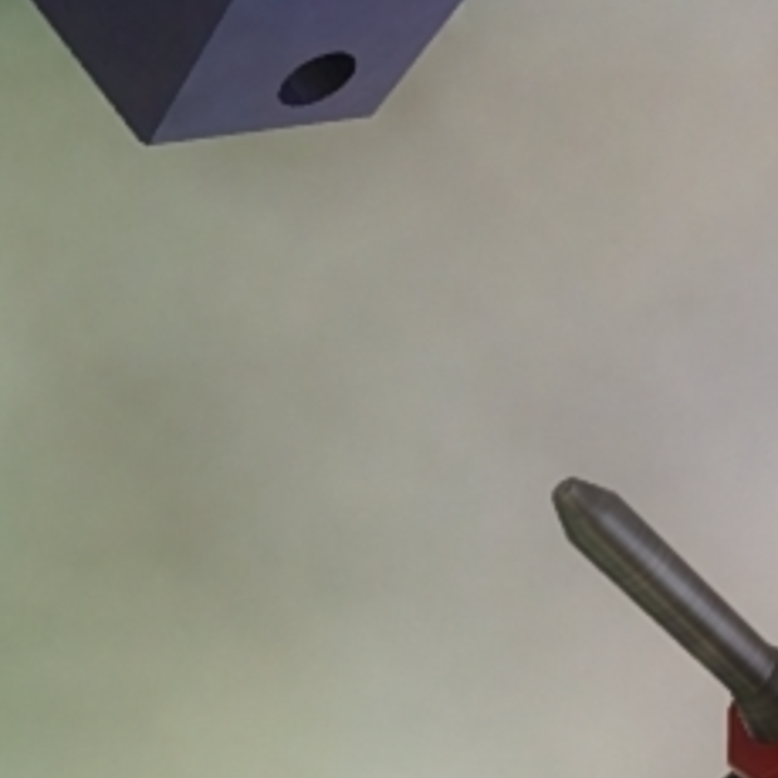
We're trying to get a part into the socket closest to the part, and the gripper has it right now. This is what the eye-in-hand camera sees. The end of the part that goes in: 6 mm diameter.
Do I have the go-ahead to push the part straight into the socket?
No. Tilt the part's tail end 8° to the left and 16° toward the viewer, pivoting on its leading end. Shift the part 4 mm to the right and 1 mm toward the viewer. Then slide it straight in.
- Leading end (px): (560, 486)
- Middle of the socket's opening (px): (318, 79)
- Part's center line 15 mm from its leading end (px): (670, 591)
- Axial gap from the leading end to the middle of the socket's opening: 40 mm
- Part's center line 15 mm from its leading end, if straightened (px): (661, 621)
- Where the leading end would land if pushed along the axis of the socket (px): (279, 110)
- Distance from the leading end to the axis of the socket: 4 mm
